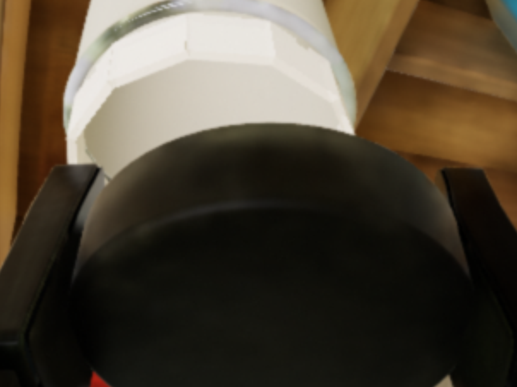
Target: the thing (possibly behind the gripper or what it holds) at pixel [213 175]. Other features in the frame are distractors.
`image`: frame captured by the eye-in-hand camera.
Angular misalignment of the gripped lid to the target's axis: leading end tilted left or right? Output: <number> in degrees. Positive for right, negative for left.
+5

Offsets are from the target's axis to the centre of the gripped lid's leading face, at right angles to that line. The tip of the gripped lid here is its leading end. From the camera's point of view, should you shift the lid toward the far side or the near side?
The near side

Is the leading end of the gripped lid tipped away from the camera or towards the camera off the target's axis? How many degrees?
away, 3°
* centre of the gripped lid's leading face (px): (270, 269)
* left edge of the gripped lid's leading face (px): (88, 272)
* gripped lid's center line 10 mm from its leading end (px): (272, 330)
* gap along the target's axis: 17.0 mm
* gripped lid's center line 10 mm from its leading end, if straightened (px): (279, 332)
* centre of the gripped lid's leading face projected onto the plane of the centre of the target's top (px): (258, 181)
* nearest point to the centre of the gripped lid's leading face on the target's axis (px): (219, 264)
